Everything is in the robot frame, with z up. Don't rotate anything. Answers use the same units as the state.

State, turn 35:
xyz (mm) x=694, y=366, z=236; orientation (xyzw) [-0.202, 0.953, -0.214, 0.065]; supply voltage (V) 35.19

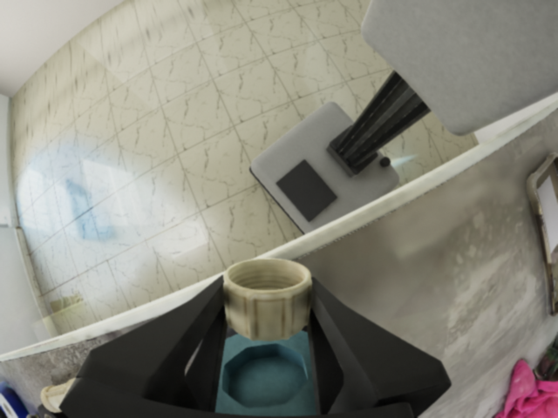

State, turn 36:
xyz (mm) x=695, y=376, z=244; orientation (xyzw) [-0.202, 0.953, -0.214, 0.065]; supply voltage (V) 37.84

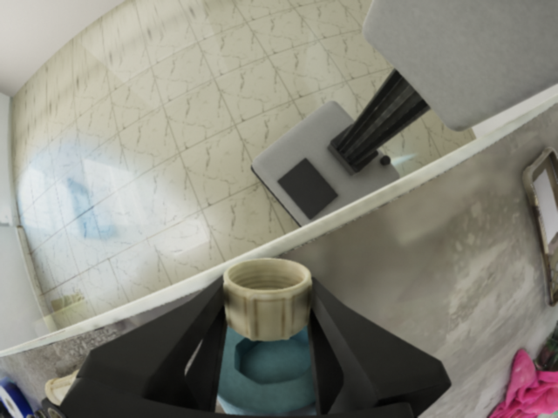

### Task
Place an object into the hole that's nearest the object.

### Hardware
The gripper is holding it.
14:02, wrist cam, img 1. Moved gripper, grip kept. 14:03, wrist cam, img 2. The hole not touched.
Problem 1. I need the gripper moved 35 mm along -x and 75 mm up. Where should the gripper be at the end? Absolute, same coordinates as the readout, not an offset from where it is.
x=660, y=376, z=319
